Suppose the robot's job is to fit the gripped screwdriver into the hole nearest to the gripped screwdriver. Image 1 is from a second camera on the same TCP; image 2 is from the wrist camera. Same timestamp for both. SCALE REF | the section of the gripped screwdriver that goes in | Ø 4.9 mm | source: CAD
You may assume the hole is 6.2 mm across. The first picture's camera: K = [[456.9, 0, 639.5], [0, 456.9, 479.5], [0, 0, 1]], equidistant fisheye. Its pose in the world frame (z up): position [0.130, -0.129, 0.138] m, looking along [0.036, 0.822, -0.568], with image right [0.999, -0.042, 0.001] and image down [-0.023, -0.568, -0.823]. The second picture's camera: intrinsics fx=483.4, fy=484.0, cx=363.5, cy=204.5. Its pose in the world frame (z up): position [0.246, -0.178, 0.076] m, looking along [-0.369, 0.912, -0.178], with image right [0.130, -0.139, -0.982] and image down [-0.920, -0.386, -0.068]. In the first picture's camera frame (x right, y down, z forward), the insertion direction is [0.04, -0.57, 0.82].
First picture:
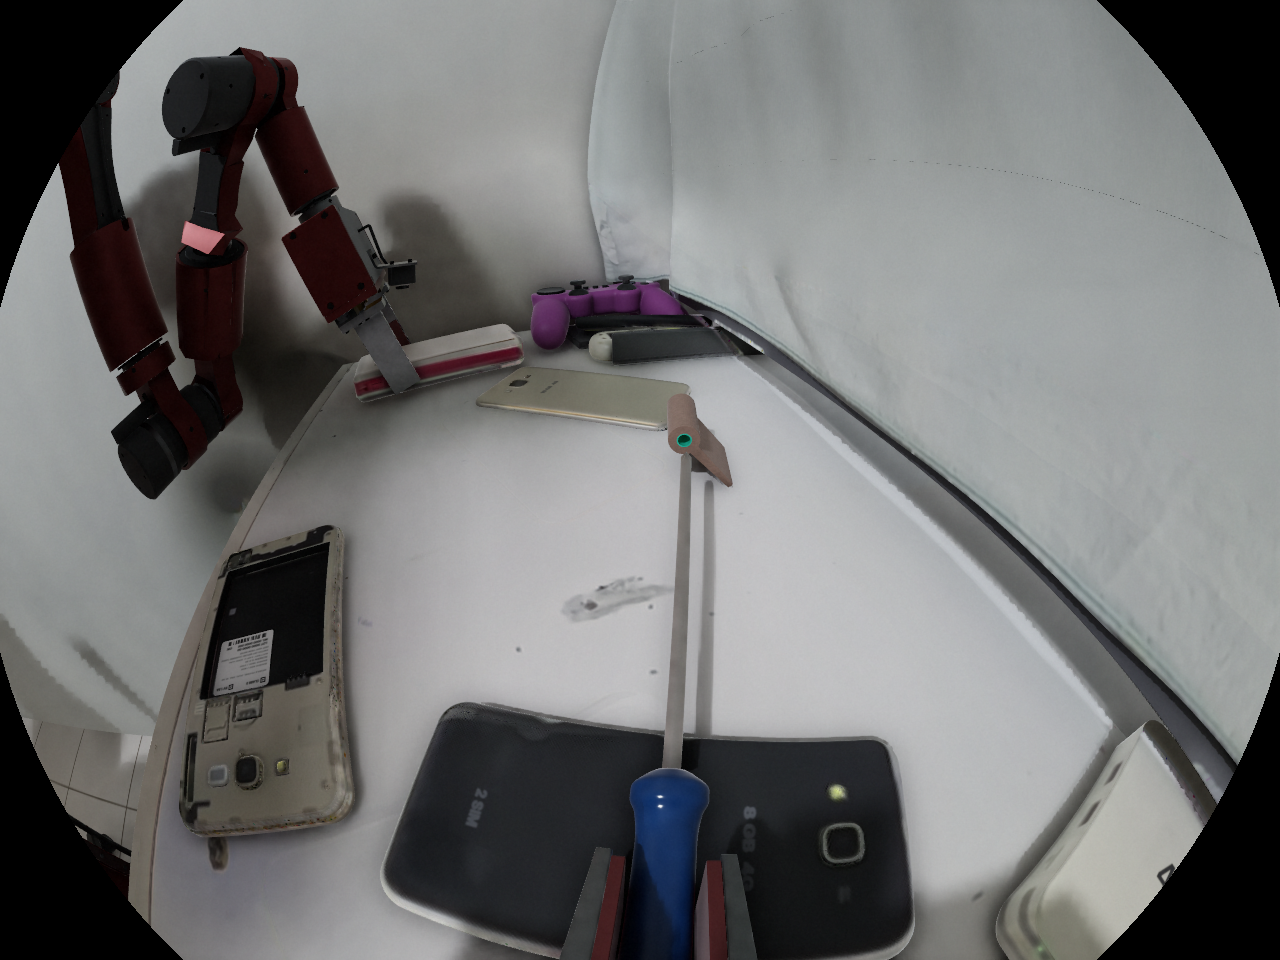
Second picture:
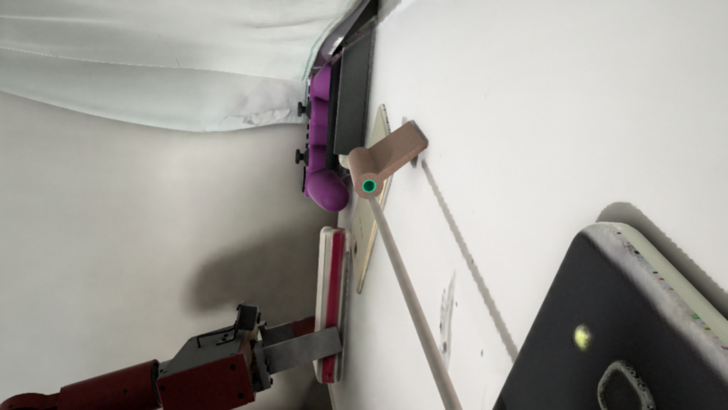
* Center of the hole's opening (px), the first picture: (684, 440)
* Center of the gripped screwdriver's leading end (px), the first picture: (686, 452)
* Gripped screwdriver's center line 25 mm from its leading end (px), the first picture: (685, 485)
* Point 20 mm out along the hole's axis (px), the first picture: (686, 462)
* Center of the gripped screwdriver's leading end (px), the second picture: (371, 195)
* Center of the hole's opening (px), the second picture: (369, 186)
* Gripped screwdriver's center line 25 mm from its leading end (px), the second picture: (381, 221)
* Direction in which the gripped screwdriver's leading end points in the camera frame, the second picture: [-0.18, -0.51, 0.84]
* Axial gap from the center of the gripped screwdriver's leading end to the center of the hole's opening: 12.3 mm
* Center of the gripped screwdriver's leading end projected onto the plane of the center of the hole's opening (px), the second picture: (368, 185)
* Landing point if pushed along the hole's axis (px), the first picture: (685, 439)
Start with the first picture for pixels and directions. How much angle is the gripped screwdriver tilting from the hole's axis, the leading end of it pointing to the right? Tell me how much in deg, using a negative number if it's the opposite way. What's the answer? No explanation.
4
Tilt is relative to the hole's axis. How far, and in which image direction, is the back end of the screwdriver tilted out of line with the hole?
4° to the left
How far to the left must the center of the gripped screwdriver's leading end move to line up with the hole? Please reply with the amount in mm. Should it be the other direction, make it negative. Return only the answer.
0.4
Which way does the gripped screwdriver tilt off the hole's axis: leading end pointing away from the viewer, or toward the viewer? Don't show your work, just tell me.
Toward
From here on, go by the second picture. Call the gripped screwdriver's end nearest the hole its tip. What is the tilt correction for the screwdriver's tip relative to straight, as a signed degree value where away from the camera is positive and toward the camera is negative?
+4°
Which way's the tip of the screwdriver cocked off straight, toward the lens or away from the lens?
Toward
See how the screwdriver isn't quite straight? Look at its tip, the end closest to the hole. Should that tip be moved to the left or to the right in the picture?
Right
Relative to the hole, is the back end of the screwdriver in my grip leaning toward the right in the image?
Yes
